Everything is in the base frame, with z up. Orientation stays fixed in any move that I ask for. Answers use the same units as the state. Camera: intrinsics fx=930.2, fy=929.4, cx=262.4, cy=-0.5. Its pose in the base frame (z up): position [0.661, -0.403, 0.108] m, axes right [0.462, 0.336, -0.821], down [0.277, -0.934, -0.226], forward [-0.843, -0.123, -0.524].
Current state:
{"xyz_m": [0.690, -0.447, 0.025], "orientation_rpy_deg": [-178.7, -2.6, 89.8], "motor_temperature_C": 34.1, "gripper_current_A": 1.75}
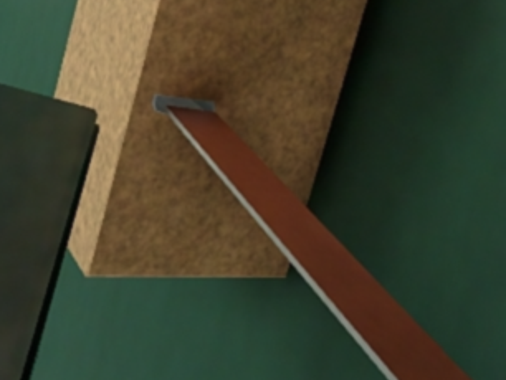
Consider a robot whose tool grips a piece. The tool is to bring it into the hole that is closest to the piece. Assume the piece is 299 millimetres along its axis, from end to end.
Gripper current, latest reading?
1.75 A
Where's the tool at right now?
[0.690, -0.447, 0.025]
